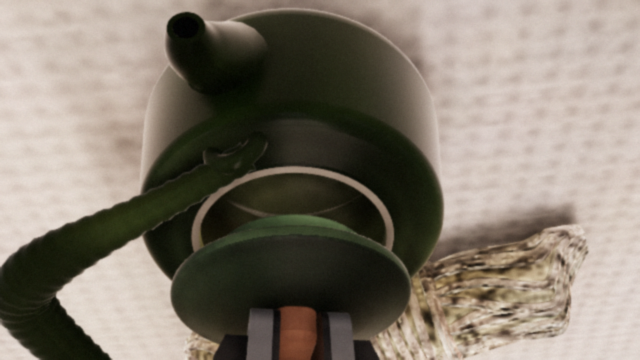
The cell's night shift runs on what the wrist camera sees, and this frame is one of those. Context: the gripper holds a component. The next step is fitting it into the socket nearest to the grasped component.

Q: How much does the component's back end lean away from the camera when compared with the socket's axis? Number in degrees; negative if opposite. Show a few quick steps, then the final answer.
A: Leading end at (292, 261)
20 mm back along its center line: (292, 330)
If it were straight, that would be at (292, 325)
The difference has a component of 5.6 px farther from the camera
At about 2.32 px/mm, that's 5.6 / 2.32 = 2.4 mm
Its back end leans asin(2.4 / 20) = 7° that way, so its leading end points closer to the camera
=> 7
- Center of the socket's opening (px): (293, 244)
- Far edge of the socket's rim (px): (294, 301)
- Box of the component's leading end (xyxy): [214, 213, 368, 299]
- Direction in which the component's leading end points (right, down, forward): [-0.05, -0.74, 0.67]
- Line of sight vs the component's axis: 57 deg
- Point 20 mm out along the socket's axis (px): (294, 304)
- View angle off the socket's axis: 48 deg
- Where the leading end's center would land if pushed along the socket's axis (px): (292, 246)
